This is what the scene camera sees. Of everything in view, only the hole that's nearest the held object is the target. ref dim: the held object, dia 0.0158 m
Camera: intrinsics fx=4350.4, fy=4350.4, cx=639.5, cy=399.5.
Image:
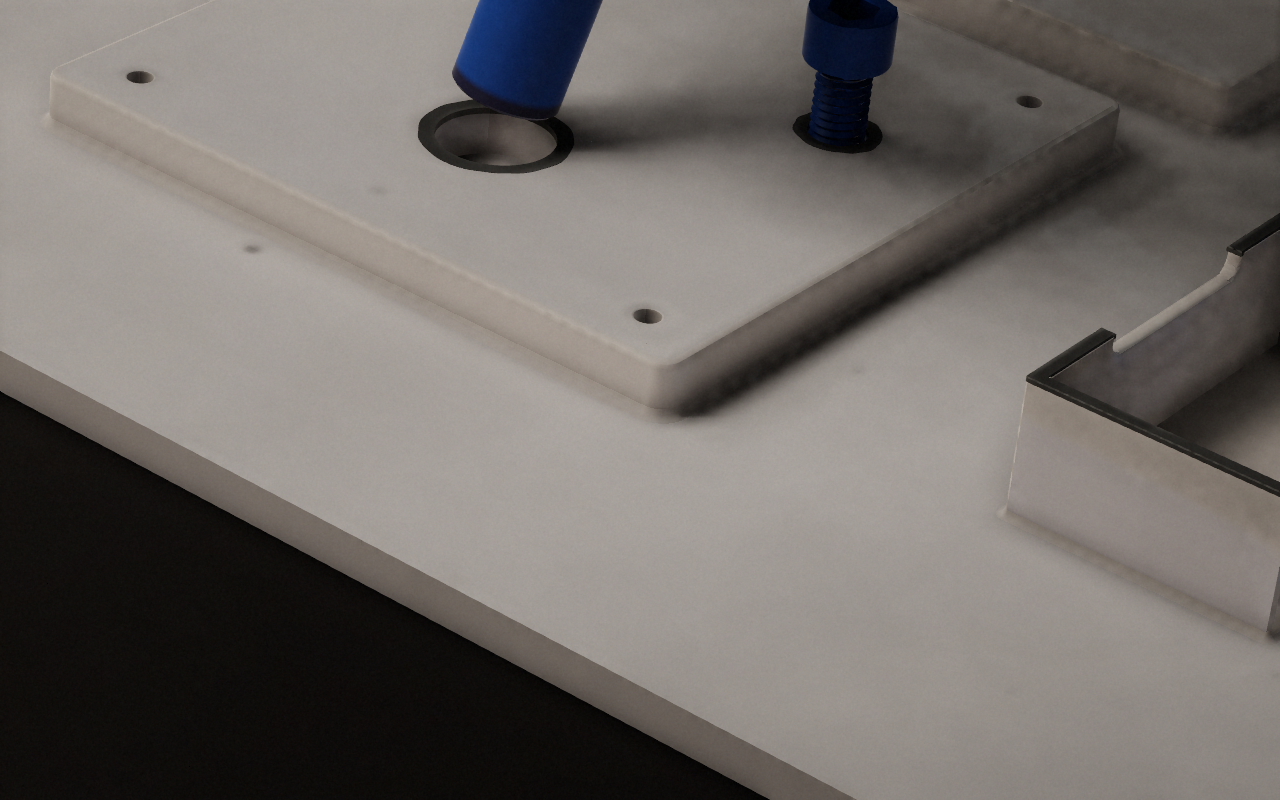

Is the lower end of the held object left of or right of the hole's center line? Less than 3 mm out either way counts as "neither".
neither

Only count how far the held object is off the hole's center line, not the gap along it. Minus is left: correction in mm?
-0.7 mm

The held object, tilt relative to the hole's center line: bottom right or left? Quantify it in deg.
15° left

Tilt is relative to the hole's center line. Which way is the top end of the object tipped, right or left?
It's tipped right.

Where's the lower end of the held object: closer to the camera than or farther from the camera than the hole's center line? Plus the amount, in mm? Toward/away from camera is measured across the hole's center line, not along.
2.2 mm farther

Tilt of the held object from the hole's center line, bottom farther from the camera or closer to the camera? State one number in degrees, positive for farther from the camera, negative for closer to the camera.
-5

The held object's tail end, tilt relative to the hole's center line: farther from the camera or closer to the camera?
Farther

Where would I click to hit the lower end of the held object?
x=504, y=93

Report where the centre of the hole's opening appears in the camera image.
x=495, y=136

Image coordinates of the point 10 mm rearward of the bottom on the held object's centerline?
x=529, y=30

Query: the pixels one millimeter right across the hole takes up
7.2

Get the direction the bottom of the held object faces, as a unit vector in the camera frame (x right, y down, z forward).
[-0.35, 0.84, 0.41]

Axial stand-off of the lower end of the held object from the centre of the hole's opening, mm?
5.6 mm

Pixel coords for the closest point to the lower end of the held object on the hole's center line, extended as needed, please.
x=499, y=100

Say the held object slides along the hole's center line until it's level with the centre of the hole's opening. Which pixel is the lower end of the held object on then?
x=501, y=129
